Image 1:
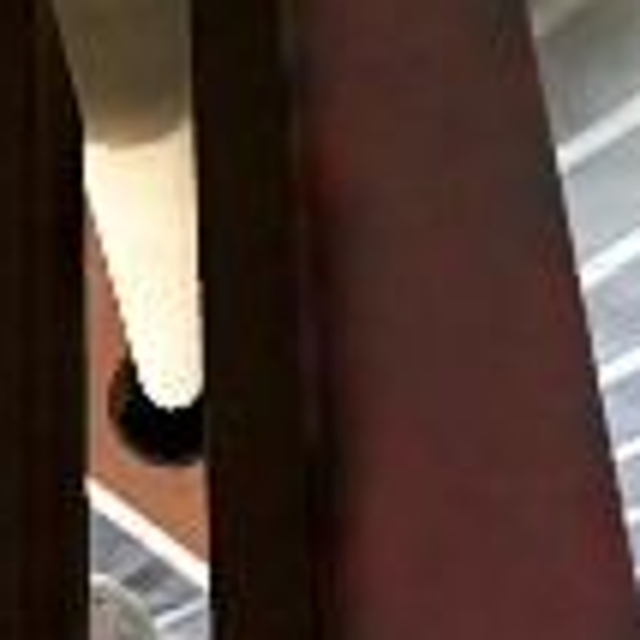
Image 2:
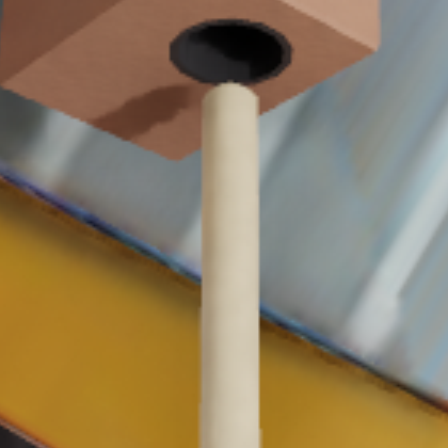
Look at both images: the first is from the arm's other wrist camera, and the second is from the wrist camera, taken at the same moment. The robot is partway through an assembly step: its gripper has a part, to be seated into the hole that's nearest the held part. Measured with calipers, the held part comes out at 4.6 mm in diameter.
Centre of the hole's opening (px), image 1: (173, 401)
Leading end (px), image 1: (171, 378)
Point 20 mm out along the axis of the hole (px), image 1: (177, 379)
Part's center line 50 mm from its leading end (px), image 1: (162, 318)
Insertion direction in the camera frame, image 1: [0.02, 0.21, 0.98]
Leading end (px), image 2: (230, 90)
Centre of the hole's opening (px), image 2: (230, 54)
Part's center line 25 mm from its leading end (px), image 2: (229, 368)
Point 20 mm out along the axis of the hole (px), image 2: (223, 272)
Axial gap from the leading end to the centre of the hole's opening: 2.6 mm
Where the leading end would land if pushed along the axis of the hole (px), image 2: (230, 64)
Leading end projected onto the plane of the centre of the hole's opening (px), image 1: (171, 381)
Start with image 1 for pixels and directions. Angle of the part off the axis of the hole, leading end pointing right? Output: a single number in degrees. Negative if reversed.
1
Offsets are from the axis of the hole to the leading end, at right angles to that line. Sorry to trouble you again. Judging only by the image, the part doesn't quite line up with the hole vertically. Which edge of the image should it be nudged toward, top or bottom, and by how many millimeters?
Bottom, 1.6 mm
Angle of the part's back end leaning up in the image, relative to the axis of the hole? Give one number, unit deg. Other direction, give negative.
-1
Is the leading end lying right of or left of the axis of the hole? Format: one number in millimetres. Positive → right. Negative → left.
-0.1
